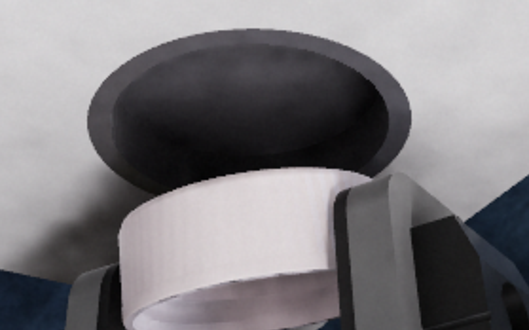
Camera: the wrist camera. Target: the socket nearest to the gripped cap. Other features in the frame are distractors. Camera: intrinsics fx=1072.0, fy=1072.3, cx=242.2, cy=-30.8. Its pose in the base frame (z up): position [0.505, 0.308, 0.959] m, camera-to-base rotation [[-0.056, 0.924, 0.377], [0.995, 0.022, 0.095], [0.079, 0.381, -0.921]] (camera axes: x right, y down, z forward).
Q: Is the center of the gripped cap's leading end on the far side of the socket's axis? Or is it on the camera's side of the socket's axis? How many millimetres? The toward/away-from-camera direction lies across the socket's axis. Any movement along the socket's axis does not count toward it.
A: 7 mm to the far side

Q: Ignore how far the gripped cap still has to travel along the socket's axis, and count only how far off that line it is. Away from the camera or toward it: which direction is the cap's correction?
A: Toward the camera.

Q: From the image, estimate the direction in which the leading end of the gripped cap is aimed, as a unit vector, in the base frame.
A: [-0.62, -0.11, -0.78]

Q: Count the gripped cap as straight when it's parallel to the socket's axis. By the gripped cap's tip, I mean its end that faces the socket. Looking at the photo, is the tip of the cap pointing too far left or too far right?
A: It's pointing too far left.

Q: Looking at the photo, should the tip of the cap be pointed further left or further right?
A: It should be pointed further right.

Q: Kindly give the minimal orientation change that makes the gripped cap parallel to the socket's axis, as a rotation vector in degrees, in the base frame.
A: [7, -13, -4]

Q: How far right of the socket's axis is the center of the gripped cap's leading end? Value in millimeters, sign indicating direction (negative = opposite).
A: 0

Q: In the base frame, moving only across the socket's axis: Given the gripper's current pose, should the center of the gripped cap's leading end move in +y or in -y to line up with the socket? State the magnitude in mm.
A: 1 mm -y

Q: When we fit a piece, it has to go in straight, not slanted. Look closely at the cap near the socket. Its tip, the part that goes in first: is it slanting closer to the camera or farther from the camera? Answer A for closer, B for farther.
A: A

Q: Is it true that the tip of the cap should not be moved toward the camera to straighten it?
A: Yes

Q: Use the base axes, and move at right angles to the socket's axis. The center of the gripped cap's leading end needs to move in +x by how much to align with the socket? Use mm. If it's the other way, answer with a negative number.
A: -6

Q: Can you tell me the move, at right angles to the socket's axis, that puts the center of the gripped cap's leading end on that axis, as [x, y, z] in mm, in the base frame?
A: [-6.2, -0.8, 3.0]

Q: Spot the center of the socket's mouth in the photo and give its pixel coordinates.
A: (249, 130)

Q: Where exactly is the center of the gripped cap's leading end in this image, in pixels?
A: (251, 209)

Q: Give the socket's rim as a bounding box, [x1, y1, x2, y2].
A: [109, 43, 388, 201]

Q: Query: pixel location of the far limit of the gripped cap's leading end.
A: (248, 244)

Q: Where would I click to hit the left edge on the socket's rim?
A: (110, 132)

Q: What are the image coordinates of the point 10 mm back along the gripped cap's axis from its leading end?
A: (264, 294)

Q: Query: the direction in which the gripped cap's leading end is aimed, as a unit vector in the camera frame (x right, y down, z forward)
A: [-0.14, -0.87, 0.48]

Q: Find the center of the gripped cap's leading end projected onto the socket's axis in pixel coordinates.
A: (250, 179)

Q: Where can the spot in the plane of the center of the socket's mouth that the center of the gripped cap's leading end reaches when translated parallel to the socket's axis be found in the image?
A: (251, 161)

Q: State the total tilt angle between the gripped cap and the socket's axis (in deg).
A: 15
